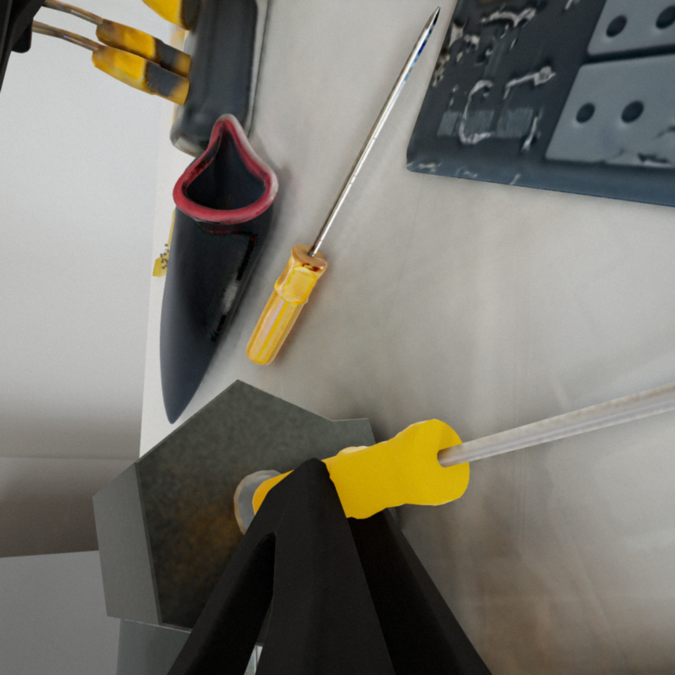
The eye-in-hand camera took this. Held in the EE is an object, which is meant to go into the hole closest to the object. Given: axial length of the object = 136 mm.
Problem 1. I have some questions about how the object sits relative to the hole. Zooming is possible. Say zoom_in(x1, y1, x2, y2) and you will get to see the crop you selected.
zoom_in(210, 390, 410, 590)
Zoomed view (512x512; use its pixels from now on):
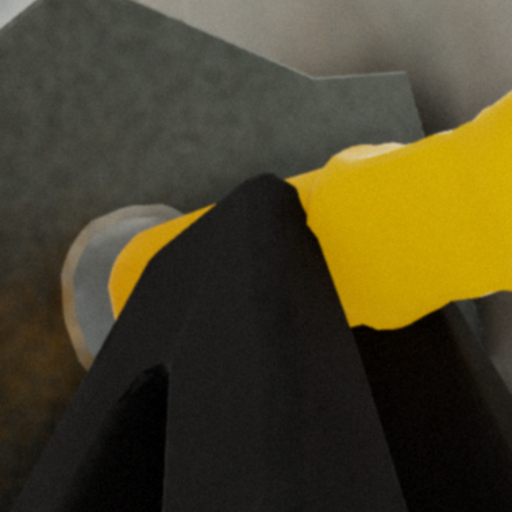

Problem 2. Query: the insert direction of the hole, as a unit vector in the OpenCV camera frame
[-0.55, 0.39, 0.74]

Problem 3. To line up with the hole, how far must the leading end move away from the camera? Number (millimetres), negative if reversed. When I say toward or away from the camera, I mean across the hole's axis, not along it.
0.0

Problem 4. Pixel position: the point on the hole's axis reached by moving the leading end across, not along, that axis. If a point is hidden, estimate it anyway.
[155, 292]

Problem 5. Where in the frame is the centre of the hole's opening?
[145, 295]

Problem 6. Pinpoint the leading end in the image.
[155, 295]

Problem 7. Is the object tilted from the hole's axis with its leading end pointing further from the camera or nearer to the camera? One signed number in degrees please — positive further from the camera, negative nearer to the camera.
-4

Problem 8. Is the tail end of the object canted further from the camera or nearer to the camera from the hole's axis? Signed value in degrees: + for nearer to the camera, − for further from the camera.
-4

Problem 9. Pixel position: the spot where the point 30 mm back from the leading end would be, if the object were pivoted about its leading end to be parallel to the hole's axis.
[347, 238]

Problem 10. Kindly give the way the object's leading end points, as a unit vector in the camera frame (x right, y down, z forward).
[-0.60, 0.38, 0.70]

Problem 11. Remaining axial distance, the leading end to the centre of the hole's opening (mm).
1.8 mm

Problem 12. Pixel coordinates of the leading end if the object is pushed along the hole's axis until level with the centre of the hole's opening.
[146, 298]
